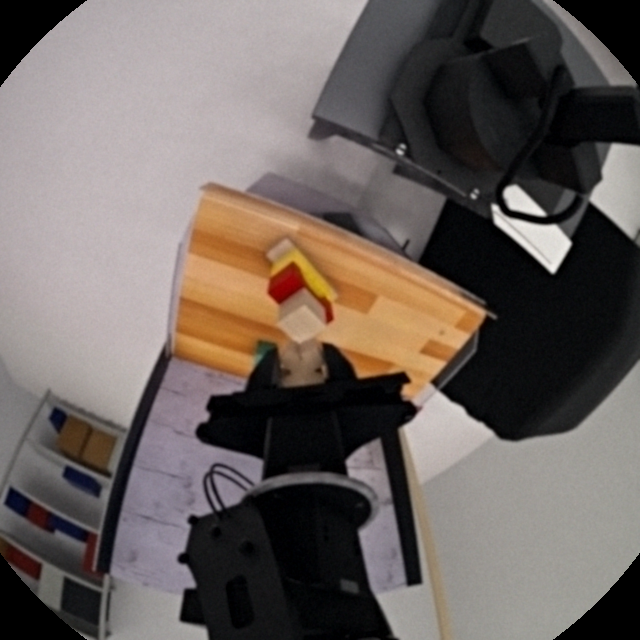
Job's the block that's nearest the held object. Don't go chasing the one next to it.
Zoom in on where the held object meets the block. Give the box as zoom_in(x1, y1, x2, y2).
zoom_in(230, 280, 360, 410)
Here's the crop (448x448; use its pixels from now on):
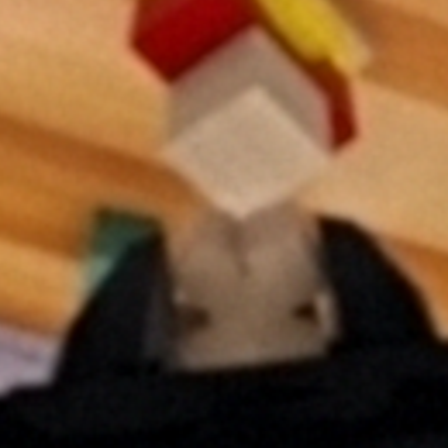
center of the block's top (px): (247, 161)
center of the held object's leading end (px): (248, 265)
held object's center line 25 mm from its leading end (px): (248, 310)
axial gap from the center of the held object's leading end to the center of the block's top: 34.4 mm
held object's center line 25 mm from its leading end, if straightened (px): (250, 360)
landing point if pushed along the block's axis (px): (247, 160)
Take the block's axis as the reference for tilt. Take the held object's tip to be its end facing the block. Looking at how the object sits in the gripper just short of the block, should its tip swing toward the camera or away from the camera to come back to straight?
Its tip should swing 26° toward the camera.
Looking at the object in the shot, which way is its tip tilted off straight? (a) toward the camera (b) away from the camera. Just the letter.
b
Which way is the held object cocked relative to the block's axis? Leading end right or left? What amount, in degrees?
right, 1°
